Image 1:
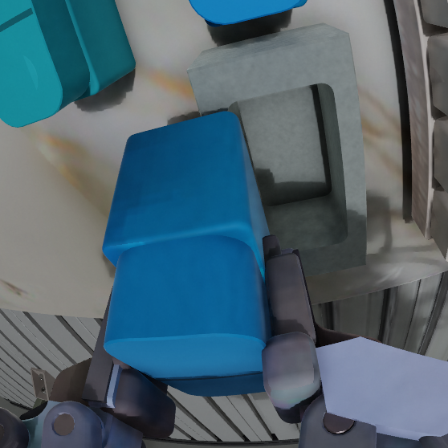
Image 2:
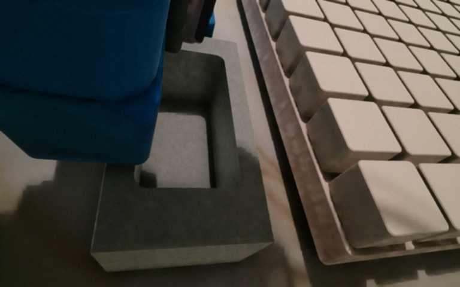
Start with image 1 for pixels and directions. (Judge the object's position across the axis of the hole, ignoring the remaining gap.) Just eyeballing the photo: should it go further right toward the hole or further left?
It should go further right.
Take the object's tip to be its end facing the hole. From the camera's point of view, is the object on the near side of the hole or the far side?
The far side.
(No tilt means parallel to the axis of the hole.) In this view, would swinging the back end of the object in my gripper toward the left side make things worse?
No
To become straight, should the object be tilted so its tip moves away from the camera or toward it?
It should be tilted so its tip moves away from the camera.
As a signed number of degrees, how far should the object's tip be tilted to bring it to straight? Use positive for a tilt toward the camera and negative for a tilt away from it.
-12°
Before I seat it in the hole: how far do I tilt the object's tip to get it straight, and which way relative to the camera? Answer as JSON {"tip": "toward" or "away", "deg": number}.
{"tip": "away", "deg": 12}
